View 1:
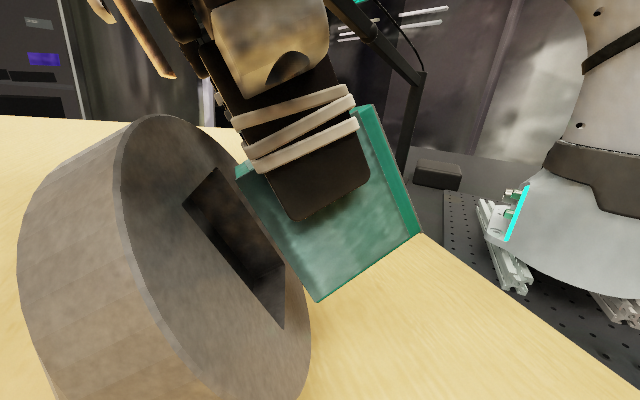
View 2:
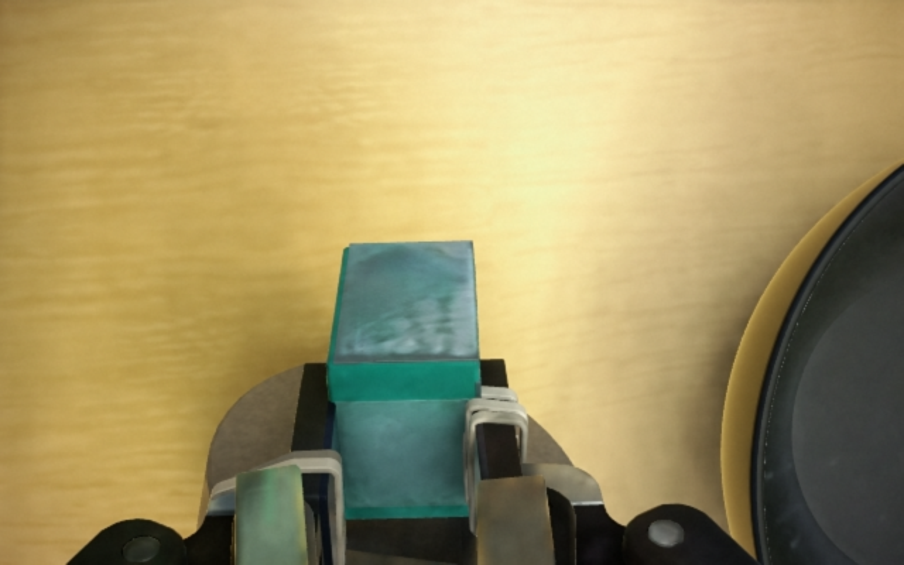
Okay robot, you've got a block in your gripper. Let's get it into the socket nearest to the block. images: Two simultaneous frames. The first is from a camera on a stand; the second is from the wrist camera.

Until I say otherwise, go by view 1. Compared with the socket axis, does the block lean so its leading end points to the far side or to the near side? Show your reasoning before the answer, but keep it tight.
If it were straight, the block would be seen about 73° from end-on
It's seen about 87° from end-on
Its tail end leans 87 - 73 = 14° to the far side, so its leading end points to the near side
Answer: near side
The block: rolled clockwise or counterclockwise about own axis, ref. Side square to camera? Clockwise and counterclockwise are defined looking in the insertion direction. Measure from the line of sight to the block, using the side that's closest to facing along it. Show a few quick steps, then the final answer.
Across its leading end, its midline runs from [233, 172] to [304, 281]
Square to the camera, that would run from [235, 173] to [308, 291]
So it's rolled about 21° counterclockwise
Answer: counterclockwise
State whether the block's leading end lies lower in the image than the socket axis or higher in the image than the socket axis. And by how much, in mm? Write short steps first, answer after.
Leading end at [271, 232], socket at [248, 243]
Gap along the axis ≈ 7.7 mm
Pushed straight in, it lands at [248, 243]
Its miss has a component of 0.6 px toward the bottom of the picture
Scale that way ≈ 3.46 px/mm
Offset = 0.6 / 3.46 = 0.2 mm
Answer: 0.2 mm lower
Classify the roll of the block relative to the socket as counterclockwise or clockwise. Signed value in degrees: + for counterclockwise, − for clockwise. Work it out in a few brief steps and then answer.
Across its leading end, its midline runs from [233, 172] to [304, 281]
Matched to the socket, that would run from [233, 172] to [303, 280]
So it's rolled about 2° clockwise
Answer: -2
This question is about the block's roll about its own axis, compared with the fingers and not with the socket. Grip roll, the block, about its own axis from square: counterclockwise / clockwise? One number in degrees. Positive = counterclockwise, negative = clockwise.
-1
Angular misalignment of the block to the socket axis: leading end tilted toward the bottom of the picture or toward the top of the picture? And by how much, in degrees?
5° down
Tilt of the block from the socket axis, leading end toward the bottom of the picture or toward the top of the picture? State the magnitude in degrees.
5° down
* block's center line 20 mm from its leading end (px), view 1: [329, 195]
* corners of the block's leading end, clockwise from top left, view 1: [232, 166], [294, 263], [317, 306], [234, 180]
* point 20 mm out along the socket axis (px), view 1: [309, 212]
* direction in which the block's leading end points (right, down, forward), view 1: [-0.84, 0.52, -0.17]
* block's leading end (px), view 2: [414, 450]
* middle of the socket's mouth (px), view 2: [405, 478]
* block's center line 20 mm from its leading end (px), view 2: [410, 371]
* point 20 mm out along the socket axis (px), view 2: [427, 404]
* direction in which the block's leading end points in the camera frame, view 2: [0.03, 0.84, 0.54]
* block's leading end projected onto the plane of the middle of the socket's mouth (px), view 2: [406, 477]
